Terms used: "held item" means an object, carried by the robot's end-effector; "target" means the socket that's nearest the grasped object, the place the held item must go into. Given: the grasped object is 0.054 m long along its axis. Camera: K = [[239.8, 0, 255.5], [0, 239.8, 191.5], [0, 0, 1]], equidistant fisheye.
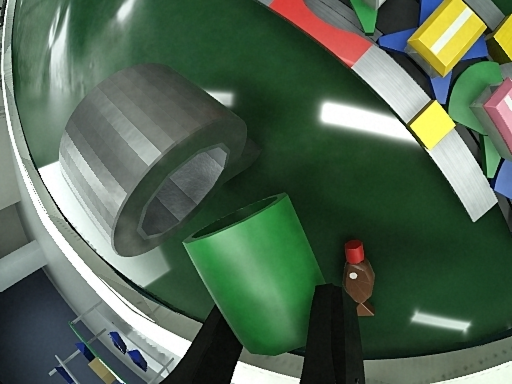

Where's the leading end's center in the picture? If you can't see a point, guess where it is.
[234, 216]
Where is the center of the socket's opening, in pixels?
[186, 194]
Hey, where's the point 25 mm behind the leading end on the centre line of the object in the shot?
[259, 269]
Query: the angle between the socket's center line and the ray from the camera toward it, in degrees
71°
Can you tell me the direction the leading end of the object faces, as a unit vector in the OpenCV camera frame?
[-0.42, -0.91, -0.05]
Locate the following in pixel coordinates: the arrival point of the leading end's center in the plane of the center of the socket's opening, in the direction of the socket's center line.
[198, 183]
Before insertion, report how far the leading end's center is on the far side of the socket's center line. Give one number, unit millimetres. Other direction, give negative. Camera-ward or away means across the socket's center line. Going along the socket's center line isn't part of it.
2
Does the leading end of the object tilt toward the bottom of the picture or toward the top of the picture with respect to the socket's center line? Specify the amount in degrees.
Up, 22°
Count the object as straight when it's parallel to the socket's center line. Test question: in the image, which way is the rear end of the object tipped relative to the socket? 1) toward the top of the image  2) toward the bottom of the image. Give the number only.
2
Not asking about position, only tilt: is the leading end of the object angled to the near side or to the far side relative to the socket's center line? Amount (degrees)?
Near side, 14°
